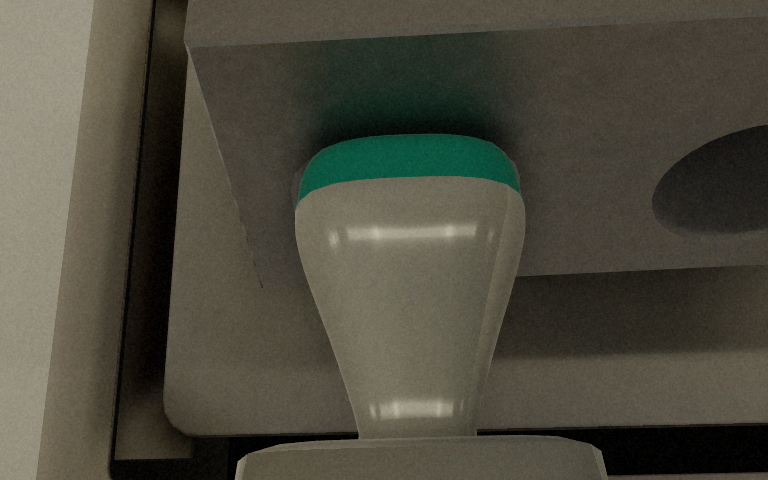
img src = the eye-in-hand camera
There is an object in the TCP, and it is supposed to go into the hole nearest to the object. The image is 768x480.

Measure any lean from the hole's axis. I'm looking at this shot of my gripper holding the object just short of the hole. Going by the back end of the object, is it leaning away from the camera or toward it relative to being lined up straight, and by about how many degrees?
Away from the camera, 3°

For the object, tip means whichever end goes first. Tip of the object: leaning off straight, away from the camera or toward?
Toward

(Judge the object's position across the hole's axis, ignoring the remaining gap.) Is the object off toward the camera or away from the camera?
toward the camera

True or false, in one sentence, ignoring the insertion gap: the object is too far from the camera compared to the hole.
False, it is not too far from the camera.
